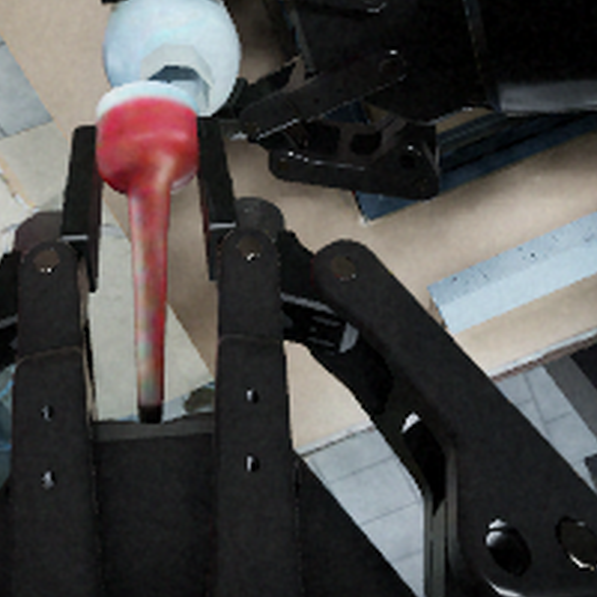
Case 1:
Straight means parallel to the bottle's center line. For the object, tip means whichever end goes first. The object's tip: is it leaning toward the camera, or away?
toward
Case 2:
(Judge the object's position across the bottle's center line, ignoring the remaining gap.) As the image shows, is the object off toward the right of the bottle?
No
